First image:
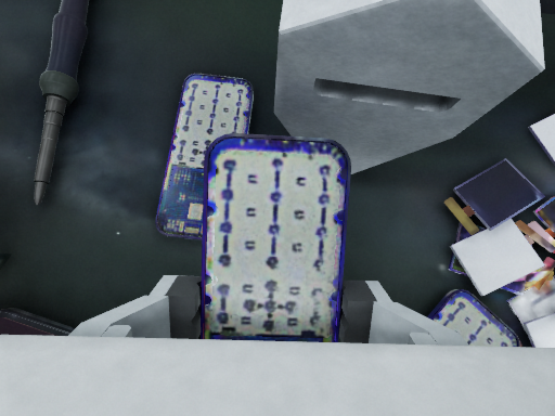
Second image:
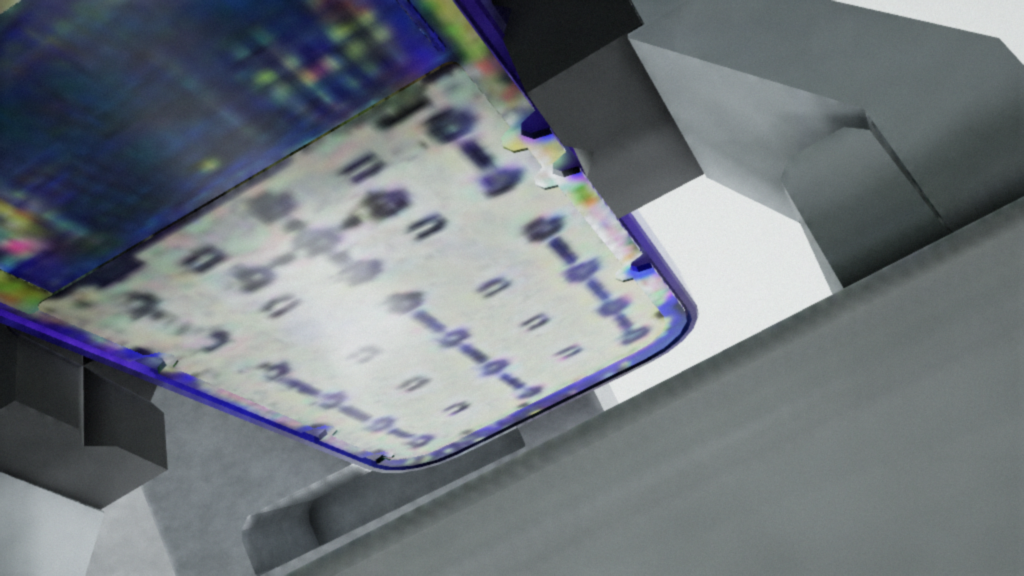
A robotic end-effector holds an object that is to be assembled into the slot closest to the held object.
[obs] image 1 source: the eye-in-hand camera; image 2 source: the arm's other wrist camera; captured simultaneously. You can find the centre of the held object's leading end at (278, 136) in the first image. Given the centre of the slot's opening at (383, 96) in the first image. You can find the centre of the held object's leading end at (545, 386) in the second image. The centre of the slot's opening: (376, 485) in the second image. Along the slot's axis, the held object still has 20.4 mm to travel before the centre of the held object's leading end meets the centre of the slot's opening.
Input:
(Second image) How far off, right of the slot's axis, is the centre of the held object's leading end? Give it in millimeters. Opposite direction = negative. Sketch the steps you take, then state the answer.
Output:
Leading end at (545, 386), slot at (376, 485)
Gap along the axis ≈ 20.4 mm
Pushed straight in, it lands at (566, 388)
Its miss has a component of 188.9 px right
Scale that way ≈ 6.09 px/mm
Offset = 188.9 / 6.09 = 31.0 mm
Final answer: 31.0
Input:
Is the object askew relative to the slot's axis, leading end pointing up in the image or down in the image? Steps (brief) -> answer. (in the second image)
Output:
Leading end at (545, 386)
50 mm back along its center line: (352, 243)
If it were straight, that would be at (457, 379)
The difference has a component of 140.3 px up in the image
At about 10.61 px/mm, that's 140.3 / 10.61 = 13.2 mm
Its back end leans asin(13.2 / 50) = 15° that way, so its leading end points down in the image
Final answer: Down
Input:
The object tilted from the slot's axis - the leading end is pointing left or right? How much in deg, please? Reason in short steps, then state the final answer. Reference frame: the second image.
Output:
Leading end at (545, 386)
50 mm back along its center line: (352, 243)
If it were straight, that would be at (457, 379)
The difference has a component of 115.7 px left
At about 10.24 px/mm, that's 115.7 / 10.24 = 11.3 mm
Its back end leans asin(11.3 / 50) = 13° that way, so its leading end points right
Final answer: Right, 13°
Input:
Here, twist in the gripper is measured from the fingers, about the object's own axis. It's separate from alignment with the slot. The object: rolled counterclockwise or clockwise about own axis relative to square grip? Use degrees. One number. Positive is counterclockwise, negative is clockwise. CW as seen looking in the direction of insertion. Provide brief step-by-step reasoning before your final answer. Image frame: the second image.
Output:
Across its leading end, its midline runs from (425, 446) to (672, 323)
Square in the fingers, that would run from (426, 448) to (671, 320)
So it's rolled about 1° clockwise
Final answer: -1
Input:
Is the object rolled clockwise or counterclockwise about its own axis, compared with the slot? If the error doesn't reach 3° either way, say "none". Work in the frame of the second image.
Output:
none
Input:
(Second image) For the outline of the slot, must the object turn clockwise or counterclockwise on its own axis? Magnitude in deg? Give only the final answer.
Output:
Counterclockwise, 1°
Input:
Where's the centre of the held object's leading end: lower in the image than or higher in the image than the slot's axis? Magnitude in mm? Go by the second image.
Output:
Higher, 15.6 mm
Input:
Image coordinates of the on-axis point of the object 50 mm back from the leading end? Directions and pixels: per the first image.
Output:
(272, 279)
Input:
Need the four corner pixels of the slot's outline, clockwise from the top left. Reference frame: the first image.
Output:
(315, 78), (461, 98), (445, 113), (311, 94)
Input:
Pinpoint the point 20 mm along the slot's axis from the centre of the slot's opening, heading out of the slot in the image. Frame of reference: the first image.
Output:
(380, 148)
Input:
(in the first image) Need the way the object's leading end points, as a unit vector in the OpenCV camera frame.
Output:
[0.05, -0.99, -0.12]
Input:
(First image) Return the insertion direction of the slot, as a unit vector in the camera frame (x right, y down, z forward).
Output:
[0.13, -0.97, 0.23]
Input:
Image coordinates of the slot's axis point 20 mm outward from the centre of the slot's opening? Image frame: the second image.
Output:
(331, 496)
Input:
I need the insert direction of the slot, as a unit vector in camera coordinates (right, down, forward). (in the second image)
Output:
[0.19, 0.11, 0.98]
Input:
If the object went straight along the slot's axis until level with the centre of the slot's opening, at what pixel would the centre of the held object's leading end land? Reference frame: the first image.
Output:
(286, 83)
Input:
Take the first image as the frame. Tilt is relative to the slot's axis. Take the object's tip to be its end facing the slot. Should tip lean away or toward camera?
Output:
away
